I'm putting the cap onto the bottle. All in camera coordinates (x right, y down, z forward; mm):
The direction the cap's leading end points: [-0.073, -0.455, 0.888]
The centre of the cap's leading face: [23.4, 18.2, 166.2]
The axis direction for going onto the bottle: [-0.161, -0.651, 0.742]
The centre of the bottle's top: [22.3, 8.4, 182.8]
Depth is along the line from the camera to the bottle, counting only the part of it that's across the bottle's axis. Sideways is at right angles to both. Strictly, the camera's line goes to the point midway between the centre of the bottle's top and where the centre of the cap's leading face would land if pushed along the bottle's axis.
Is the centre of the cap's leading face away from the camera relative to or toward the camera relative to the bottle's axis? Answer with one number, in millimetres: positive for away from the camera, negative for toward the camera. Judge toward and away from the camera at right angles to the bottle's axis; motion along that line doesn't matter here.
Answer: -4

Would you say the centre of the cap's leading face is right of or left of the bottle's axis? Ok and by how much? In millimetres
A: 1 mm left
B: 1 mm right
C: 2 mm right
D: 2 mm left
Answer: A

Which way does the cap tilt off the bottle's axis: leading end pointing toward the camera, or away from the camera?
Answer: Away
